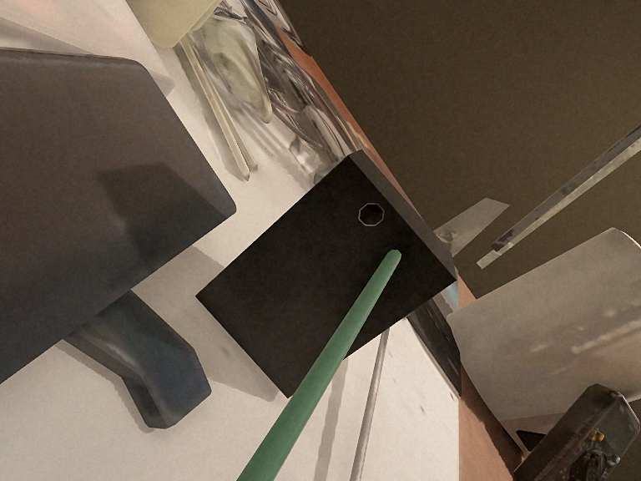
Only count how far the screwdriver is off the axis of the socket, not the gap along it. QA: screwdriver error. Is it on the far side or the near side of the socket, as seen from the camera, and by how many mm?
Far side, 10 mm
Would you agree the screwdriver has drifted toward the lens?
No
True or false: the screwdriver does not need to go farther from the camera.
True
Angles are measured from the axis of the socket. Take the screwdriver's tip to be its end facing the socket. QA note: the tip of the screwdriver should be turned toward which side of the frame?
Left
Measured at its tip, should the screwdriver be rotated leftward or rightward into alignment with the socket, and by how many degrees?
Leftward, 7°
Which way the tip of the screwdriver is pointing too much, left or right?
It points too much to the right.
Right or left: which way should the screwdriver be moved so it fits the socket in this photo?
left
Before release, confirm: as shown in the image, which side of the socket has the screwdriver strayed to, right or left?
Right
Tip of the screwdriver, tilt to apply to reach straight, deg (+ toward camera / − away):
-10°
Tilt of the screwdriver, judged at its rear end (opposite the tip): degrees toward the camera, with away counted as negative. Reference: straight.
-10°
